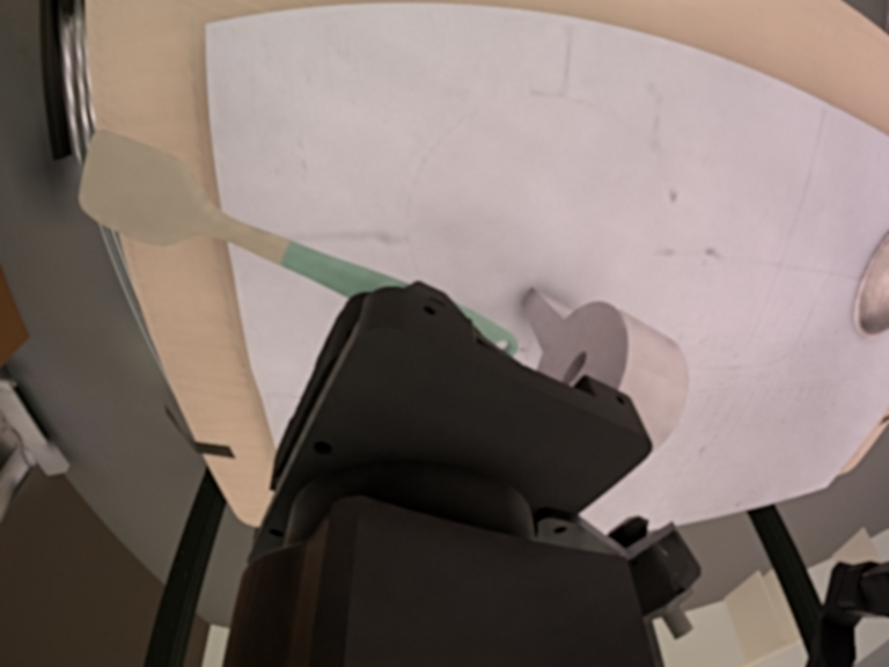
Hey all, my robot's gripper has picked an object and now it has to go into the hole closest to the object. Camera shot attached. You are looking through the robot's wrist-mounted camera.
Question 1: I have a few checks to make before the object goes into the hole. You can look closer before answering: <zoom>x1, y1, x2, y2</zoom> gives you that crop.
<zoom>470, 310, 600, 440</zoom>
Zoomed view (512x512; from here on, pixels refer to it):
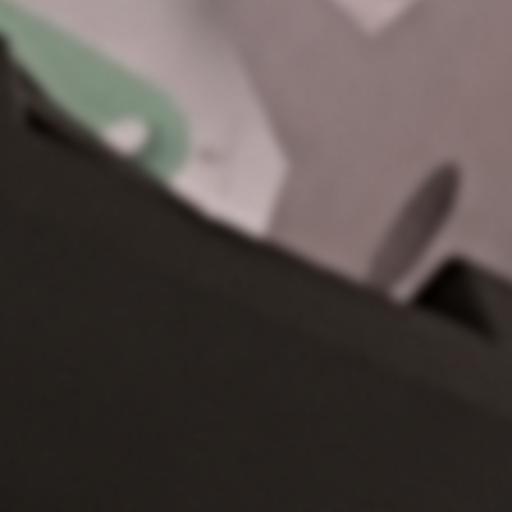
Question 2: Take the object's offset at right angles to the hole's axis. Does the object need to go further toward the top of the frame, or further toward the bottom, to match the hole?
Further toward the top
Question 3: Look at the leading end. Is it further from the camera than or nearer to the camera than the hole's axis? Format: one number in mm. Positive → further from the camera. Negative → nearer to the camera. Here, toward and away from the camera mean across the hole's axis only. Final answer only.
4.6
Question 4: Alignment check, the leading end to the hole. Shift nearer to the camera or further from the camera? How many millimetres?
Nearer, 4.6 mm
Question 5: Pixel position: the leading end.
(183, 164)
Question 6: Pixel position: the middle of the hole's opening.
(412, 232)
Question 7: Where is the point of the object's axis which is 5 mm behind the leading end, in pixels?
(146, 148)
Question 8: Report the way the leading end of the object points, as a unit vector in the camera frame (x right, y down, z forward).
[0.88, 0.37, 0.29]
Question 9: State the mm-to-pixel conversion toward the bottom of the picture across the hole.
8.5
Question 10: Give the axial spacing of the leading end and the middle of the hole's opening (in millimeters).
29.3 mm
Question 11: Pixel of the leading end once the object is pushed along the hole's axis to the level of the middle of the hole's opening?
(382, 247)
